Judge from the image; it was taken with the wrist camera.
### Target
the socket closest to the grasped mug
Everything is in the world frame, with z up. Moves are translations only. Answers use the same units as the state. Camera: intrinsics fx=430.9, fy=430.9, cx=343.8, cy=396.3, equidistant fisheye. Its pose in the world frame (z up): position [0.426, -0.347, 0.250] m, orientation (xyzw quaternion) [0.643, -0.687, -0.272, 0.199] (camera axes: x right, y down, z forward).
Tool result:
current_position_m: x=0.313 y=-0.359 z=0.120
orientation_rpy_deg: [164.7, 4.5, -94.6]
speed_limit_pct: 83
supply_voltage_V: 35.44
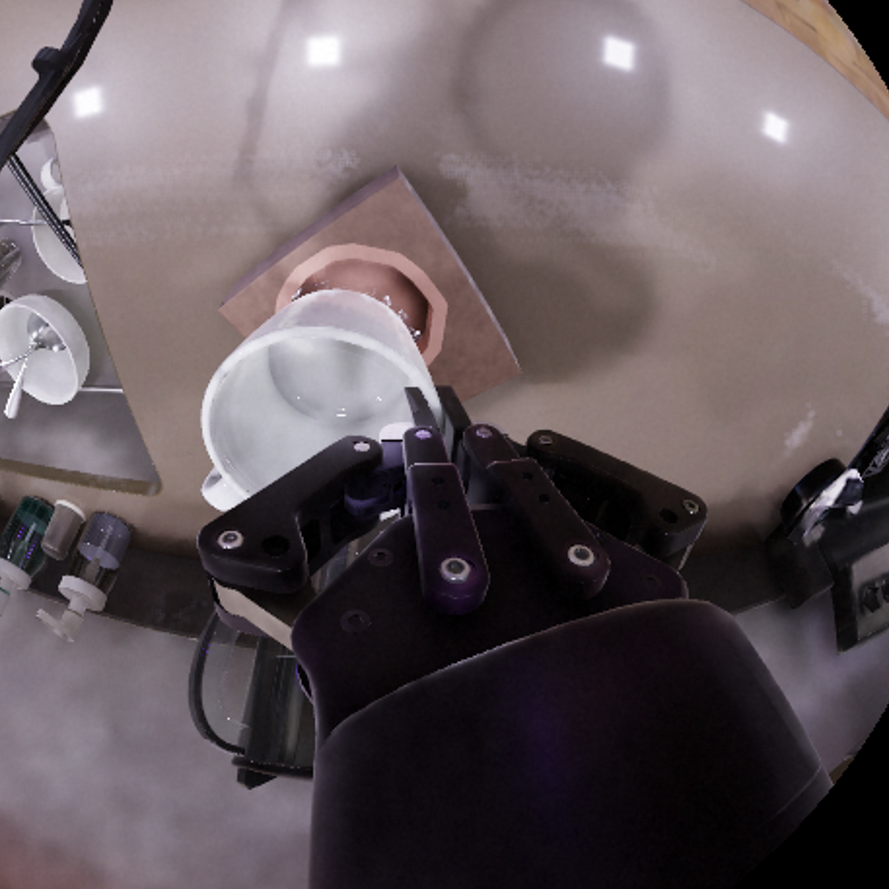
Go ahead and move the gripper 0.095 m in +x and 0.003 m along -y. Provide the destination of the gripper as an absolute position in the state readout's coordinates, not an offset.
x=0.408 y=-0.362 z=0.120
